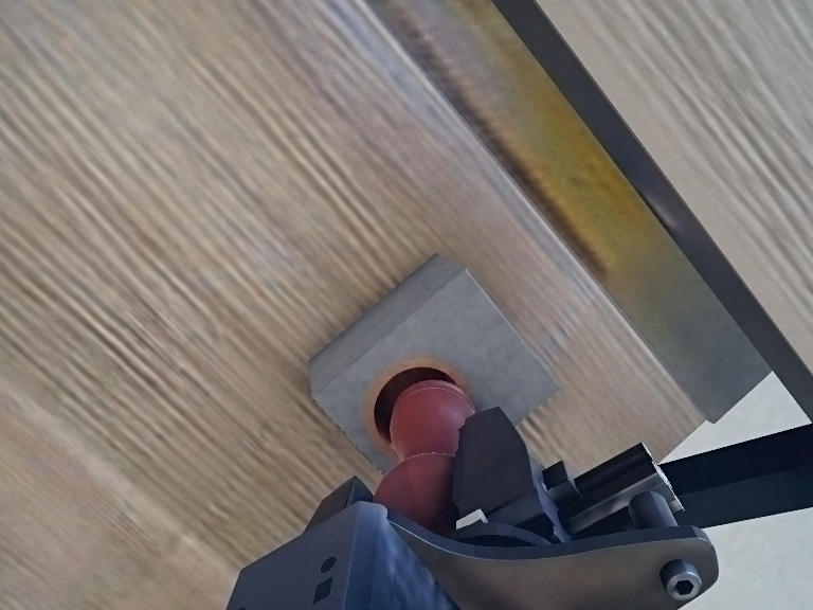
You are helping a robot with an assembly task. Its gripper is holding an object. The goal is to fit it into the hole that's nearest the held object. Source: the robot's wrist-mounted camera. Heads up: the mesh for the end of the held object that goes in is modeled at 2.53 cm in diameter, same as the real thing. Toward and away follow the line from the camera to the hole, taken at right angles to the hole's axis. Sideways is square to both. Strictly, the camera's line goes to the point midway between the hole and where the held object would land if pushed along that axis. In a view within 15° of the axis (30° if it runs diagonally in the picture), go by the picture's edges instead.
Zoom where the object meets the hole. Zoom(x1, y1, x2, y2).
zoom(320, 330, 550, 560)
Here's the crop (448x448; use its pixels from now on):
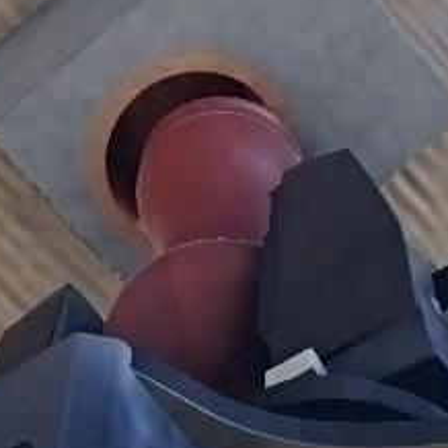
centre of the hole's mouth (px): [194, 158]
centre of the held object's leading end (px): [221, 167]
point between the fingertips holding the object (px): [220, 286]
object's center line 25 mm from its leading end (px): [222, 256]
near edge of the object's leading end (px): [182, 102]
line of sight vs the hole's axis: 22 deg
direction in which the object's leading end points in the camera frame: [0.03, -0.33, 0.94]
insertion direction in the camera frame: [-0.16, -0.18, 0.97]
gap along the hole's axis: 4.4 mm
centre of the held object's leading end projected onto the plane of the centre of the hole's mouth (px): [215, 158]
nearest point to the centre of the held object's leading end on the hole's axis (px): [200, 168]
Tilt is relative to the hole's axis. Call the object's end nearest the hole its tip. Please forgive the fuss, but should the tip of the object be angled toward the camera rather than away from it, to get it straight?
No
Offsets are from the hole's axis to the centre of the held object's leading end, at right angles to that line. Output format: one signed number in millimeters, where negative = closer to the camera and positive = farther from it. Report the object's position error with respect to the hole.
1.7
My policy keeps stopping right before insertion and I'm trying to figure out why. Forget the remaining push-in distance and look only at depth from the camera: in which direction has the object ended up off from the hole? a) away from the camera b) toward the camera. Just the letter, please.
a
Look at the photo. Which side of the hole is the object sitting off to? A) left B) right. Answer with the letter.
B
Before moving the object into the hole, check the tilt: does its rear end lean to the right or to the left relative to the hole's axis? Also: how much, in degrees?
left, 14 deg
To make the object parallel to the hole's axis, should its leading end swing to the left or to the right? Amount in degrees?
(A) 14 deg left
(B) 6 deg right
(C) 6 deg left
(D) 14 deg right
A
